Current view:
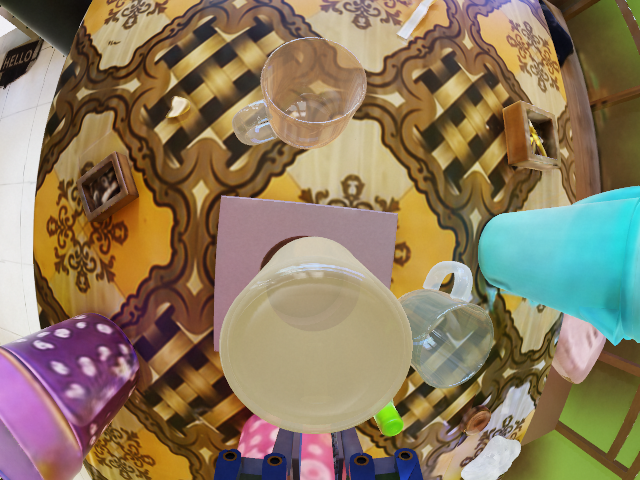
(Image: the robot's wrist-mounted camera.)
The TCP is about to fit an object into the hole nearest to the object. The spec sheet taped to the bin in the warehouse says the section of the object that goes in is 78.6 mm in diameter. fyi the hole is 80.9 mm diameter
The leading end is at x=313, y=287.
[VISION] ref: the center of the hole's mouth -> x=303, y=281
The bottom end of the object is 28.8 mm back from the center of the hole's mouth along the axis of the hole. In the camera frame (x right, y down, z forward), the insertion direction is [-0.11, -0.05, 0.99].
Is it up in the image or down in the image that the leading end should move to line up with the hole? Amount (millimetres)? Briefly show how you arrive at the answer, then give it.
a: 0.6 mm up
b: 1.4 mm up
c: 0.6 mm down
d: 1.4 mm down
Leading end at x=313, y=287, hole at x=303, y=281
Gap along the axis ≈ 28.8 mm
Pushed straight in, it lands at x=310, y=280
Its miss has a component of 1.5 px up in the image
Scale that way ≈ 1.11 px/mm
Offset = 1.5 / 1.11 = 1.4 mm
Answer: d
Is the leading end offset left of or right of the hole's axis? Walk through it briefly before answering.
Leading end at x=313, y=287, hole at x=303, y=281
Gap along the axis ≈ 28.8 mm
Pushed straight in, it lands at x=310, y=280
Its miss has a component of 7.4 px right
Scale that way ≈ 1.13 px/mm
Offset = 7.4 / 1.13 = 6.5 mm
Answer: Right
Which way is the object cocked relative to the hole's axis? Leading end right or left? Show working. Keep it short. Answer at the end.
Leading end at x=313, y=287
50 mm back along its center line: x=314, y=304
If it were straight, that would be at x=320, y=304
The difference has a component of 6.4 px left
At about 1.63 px/mm, that's 6.4 / 1.63 = 3.9 mm
Its tail end leans asin(3.9 / 50) = 4° that way, so its leading end points right
Answer: Right
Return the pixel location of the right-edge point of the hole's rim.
x=348, y=280
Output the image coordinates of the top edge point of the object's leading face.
x=313, y=236
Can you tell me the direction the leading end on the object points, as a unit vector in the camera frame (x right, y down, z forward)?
[-0.03, -0.05, 1.00]
